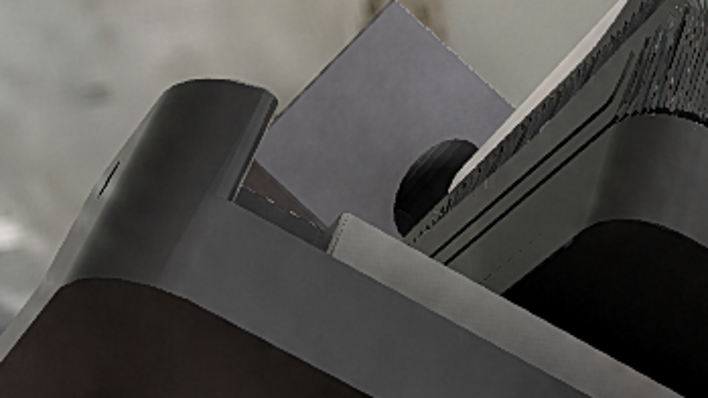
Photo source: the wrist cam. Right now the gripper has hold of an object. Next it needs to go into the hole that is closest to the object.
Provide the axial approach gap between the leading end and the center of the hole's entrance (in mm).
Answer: 7 mm

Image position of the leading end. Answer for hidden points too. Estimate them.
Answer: [471, 193]

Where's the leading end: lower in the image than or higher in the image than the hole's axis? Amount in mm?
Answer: lower, 2 mm

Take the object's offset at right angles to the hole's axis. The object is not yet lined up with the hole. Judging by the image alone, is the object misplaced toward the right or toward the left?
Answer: Toward the right

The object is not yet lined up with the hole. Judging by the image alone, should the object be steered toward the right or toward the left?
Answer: Toward the left

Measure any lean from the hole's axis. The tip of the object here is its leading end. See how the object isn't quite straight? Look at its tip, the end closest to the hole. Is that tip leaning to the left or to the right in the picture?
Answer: Left

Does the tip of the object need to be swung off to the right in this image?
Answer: Yes.

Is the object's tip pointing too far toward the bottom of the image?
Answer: Yes

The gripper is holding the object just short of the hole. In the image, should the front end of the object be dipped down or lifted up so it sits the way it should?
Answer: up

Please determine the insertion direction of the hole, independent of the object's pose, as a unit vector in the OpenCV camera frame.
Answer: [-0.32, 0.45, 0.83]

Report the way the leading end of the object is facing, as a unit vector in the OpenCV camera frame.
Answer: [-0.51, 0.62, 0.60]

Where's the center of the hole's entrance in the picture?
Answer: [440, 191]

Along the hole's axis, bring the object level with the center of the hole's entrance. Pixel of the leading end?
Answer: [457, 206]
